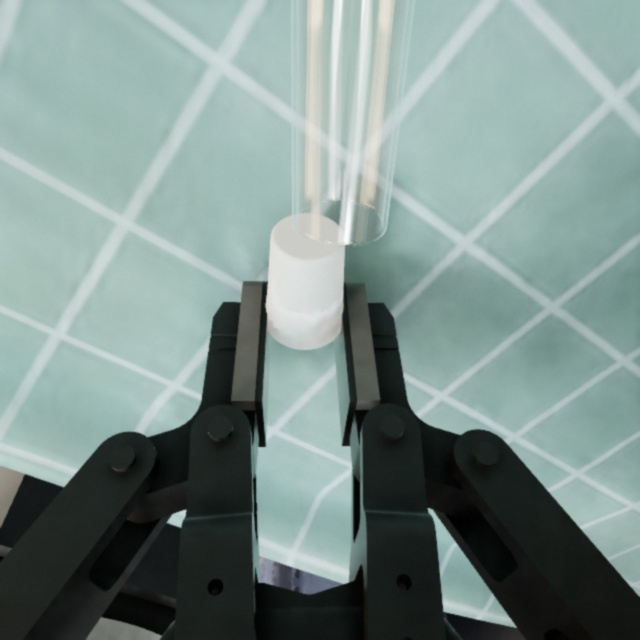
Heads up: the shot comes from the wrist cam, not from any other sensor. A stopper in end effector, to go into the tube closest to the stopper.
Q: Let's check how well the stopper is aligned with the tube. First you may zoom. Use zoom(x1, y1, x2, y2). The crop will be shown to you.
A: zoom(190, 150, 450, 410)
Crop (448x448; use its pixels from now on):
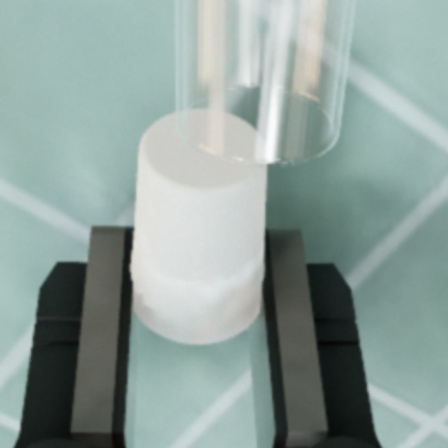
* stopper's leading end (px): (203, 147)
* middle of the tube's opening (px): (257, 125)
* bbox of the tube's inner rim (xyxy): [182, 91, 332, 164]
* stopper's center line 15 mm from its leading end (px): (199, 230)
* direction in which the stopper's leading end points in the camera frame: [0.05, -0.64, -0.77]
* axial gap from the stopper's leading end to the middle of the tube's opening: 3.1 mm
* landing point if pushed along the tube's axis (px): (203, 124)
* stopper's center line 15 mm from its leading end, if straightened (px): (201, 245)
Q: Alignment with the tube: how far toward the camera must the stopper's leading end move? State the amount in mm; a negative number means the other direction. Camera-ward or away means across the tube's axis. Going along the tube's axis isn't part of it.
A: -0.2
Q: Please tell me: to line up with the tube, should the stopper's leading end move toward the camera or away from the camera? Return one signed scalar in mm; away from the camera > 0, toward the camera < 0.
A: 0.2
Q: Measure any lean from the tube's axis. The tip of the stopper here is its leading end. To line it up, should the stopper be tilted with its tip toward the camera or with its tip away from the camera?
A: Tilt it 11° with its tip away from the camera.
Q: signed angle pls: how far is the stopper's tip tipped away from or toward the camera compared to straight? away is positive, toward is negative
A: -11°
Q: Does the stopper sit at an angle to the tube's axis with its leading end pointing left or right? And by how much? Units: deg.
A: right, 2 degrees
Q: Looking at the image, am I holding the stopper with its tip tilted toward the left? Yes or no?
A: No
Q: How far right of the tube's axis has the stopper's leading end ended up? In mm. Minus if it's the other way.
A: -6.5
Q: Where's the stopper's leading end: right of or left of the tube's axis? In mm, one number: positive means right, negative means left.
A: -6.5
